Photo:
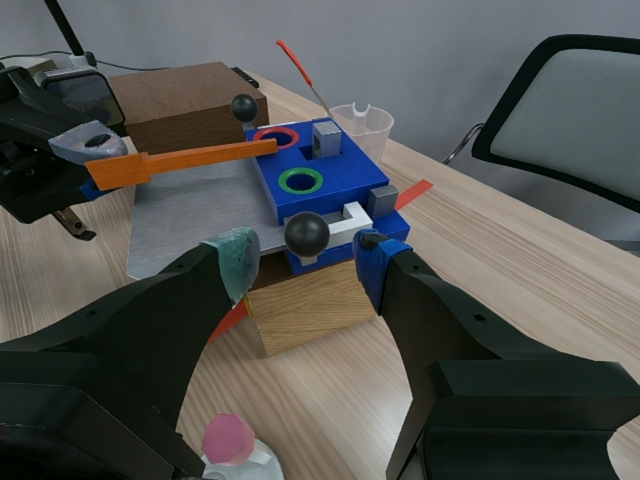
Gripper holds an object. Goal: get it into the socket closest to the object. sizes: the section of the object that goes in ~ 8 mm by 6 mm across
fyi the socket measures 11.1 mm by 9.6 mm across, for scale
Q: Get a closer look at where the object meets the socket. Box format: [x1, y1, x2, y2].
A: [210, 60, 340, 190]
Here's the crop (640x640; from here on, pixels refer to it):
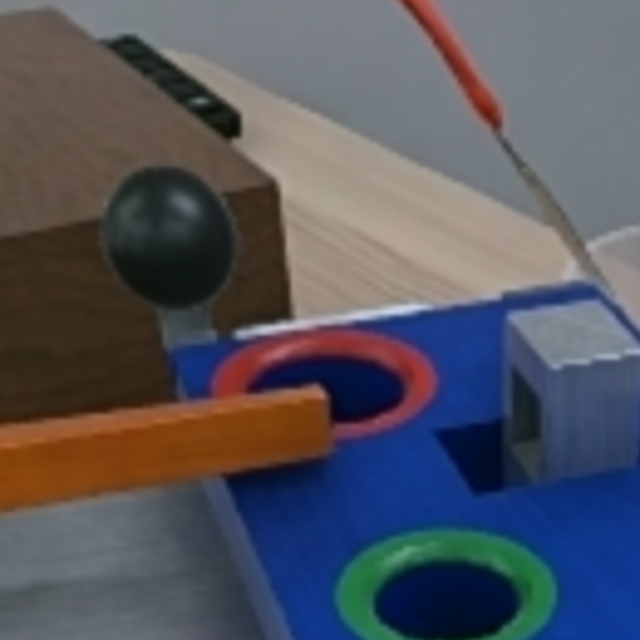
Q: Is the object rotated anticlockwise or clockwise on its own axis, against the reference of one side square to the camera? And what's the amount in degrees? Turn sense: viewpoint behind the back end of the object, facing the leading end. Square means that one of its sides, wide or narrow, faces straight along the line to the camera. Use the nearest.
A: Hard to tell from this view: somewhere between 41 degrees clockwise and 5 degrees clockwise. I'd look again from closer, or from another side.
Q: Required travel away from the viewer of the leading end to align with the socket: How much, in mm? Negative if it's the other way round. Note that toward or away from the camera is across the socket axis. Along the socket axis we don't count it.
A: -3.0
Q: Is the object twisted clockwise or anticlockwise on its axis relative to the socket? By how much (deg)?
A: Can't tell exactly from this view: somewhere between 4 degrees anticlockwise and 40 degrees anticlockwise. A closer look or another angle would help.
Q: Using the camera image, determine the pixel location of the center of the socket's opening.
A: [526, 424]
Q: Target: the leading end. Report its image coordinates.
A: [328, 419]
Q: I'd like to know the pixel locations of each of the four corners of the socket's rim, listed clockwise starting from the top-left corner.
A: [513, 368], [540, 402], [538, 479], [513, 444]
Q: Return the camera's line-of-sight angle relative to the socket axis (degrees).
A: 71 degrees
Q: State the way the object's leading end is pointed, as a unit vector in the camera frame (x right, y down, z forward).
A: [0.92, -0.26, 0.28]
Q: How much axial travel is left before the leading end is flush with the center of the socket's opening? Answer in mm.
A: 26.5 mm
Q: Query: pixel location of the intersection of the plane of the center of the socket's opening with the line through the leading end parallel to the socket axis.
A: [513, 388]
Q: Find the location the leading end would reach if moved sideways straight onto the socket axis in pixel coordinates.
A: [340, 456]
